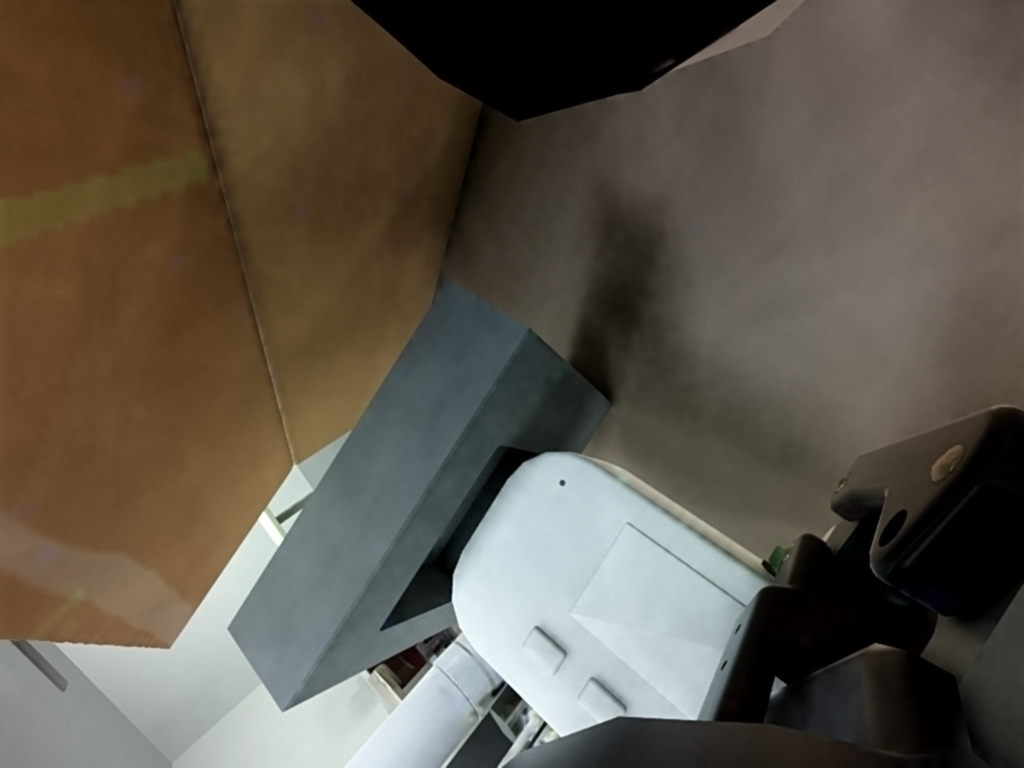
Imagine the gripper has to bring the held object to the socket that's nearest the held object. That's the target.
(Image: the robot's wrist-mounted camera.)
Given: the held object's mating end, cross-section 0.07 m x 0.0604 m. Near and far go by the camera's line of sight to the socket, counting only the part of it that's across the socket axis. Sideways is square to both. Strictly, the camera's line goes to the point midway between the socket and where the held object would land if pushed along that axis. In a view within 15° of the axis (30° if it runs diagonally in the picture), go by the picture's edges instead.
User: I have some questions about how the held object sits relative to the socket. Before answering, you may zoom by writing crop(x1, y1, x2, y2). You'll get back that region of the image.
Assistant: crop(260, 208, 820, 768)
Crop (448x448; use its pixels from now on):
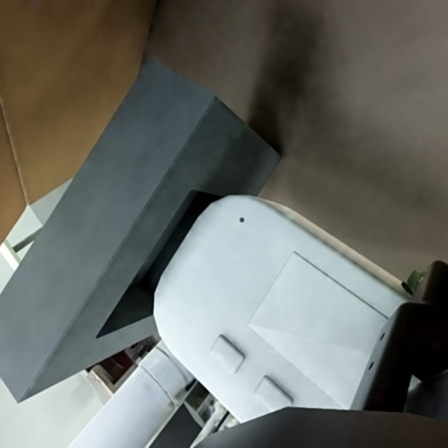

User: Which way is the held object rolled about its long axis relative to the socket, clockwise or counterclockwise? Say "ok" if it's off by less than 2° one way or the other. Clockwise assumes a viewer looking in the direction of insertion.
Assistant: ok

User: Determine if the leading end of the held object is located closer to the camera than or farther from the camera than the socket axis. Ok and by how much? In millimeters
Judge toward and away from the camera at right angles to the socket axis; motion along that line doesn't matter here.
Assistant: 3.0 mm farther

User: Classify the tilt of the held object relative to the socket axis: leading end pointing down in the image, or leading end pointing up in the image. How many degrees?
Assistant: 1° down

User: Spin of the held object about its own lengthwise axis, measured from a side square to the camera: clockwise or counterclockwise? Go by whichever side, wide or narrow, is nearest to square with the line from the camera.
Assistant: counterclockwise

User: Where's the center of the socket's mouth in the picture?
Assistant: (177, 259)

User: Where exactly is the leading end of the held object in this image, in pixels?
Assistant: (205, 242)

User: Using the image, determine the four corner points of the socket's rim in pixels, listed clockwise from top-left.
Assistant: (191, 189), (237, 199), (166, 309), (93, 339)

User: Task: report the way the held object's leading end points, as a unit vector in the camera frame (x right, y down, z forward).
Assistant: [-0.76, -0.49, 0.43]

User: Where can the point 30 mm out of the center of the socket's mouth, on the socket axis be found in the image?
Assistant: (226, 302)

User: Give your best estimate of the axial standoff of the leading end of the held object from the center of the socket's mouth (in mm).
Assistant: 5.2

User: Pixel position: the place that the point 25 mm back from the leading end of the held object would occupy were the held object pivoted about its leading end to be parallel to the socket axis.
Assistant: (247, 277)

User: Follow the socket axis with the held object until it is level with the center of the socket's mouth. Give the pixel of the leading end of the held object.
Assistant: (197, 236)
